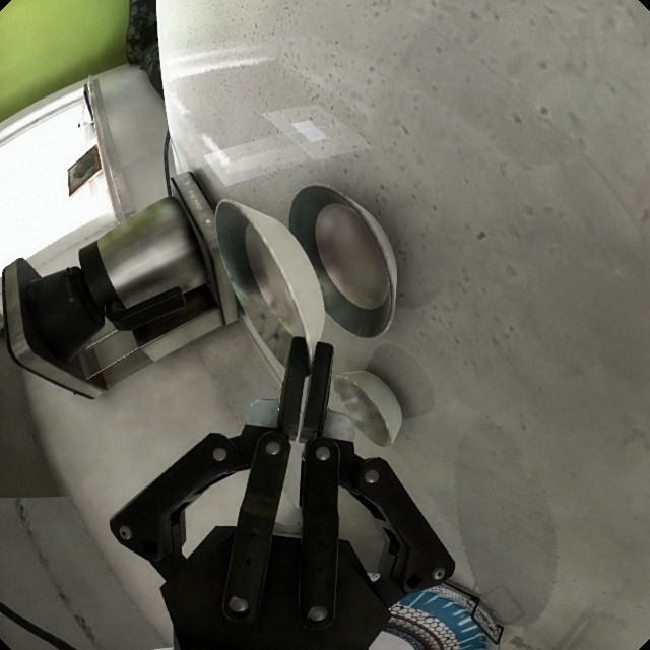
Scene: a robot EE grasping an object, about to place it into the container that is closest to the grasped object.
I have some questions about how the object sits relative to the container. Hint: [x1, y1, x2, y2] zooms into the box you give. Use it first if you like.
[190, 110, 540, 460]
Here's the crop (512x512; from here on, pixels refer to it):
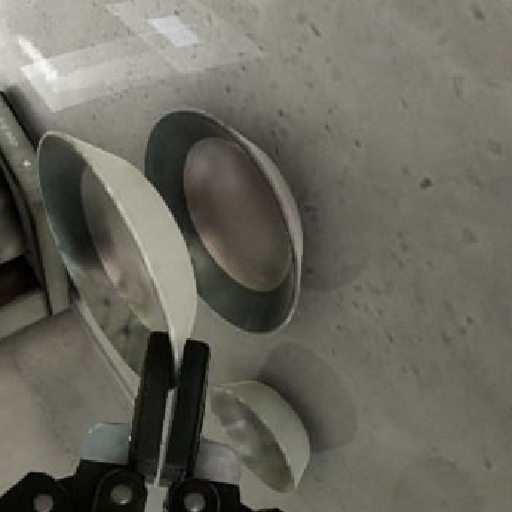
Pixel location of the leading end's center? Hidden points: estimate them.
(149, 242)
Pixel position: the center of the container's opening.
(209, 227)
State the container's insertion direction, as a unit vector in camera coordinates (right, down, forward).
[0.80, -0.46, 0.38]
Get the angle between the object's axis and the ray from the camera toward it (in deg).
69°
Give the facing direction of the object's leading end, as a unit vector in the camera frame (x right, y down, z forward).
[0.81, -0.45, 0.38]
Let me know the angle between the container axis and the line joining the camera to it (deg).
61°
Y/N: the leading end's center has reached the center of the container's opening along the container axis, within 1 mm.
no
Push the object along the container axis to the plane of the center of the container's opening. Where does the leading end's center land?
(213, 212)
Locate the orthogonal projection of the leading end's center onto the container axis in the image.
(147, 257)
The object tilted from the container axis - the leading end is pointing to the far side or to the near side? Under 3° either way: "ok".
ok
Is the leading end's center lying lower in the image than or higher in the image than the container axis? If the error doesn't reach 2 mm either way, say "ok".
higher
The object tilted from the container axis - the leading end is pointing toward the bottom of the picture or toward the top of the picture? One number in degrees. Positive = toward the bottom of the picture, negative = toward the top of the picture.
0
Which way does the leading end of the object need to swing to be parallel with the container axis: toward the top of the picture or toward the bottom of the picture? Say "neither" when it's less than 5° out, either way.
neither
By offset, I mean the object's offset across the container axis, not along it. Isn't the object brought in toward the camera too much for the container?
Yes
